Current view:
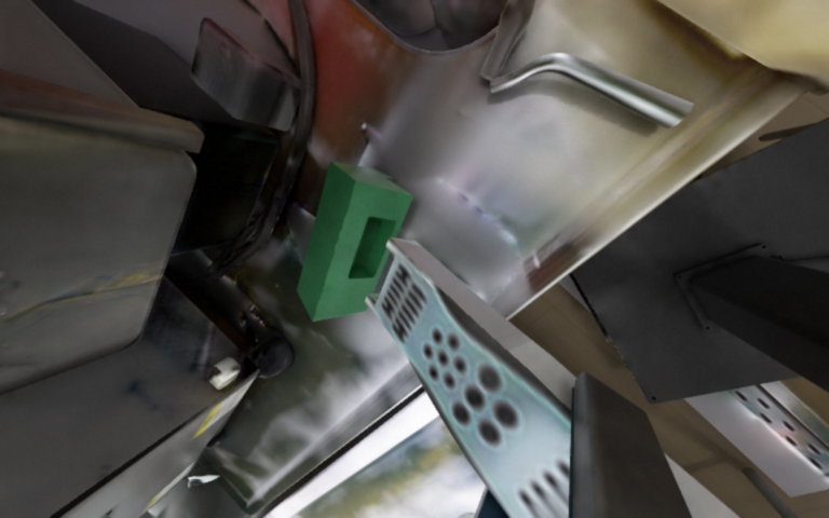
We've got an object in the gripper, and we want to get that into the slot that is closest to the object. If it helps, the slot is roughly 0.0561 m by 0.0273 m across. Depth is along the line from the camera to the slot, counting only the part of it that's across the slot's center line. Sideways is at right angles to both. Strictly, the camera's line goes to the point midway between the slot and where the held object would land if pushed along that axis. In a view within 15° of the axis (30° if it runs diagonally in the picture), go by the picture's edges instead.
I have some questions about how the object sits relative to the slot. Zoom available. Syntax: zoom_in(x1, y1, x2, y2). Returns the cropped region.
zoom_in(310, 60, 730, 480)
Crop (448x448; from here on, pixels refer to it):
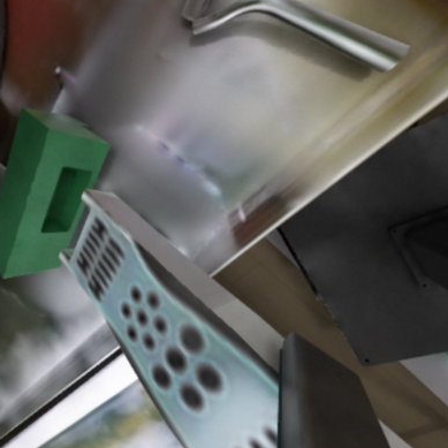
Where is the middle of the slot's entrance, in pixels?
[66, 202]
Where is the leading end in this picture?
[84, 225]
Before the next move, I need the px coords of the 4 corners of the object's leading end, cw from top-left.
[83, 188], [113, 191], [85, 255], [56, 258]
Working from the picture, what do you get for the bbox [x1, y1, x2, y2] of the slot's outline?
[39, 166, 93, 233]
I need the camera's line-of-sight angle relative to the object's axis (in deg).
49 degrees
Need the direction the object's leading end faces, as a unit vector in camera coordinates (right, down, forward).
[-0.57, -0.53, 0.63]
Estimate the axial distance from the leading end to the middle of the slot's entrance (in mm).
27 mm
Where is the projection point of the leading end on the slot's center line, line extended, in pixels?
[85, 223]
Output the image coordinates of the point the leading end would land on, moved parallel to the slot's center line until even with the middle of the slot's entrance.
[65, 204]
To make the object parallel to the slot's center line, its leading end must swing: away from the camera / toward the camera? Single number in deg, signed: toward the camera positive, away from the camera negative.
+3
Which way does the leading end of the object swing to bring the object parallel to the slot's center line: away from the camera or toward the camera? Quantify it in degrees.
Toward, 3 degrees
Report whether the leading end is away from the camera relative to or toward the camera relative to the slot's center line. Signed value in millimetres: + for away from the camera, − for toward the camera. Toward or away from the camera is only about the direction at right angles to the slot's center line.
+1
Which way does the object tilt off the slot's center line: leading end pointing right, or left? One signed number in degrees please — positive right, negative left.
+1
